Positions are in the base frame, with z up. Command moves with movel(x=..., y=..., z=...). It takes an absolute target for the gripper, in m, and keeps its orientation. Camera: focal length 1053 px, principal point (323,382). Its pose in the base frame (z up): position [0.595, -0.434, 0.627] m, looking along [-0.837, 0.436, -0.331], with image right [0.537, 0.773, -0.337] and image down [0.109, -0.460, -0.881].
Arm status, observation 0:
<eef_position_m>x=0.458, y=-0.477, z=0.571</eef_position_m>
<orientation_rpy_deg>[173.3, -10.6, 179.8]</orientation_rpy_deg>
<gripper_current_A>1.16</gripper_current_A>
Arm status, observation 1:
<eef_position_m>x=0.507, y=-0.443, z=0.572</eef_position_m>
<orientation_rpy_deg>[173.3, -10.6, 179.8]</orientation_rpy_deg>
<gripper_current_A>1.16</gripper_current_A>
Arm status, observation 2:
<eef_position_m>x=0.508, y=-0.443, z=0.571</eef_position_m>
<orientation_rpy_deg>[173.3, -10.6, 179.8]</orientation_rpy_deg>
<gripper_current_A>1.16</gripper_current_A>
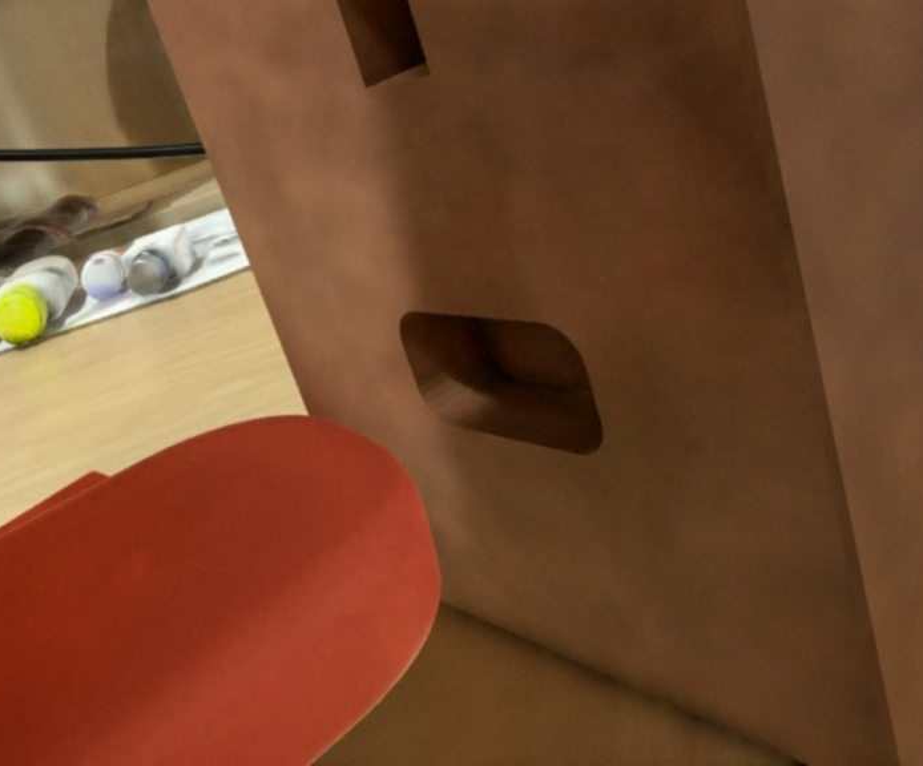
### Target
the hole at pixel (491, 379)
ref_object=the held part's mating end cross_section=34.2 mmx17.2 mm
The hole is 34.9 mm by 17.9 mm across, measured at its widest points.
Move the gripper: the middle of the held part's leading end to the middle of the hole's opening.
movel(x=0.491, y=-0.413, z=0.566)

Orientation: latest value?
[173.3, -10.6, 179.8]
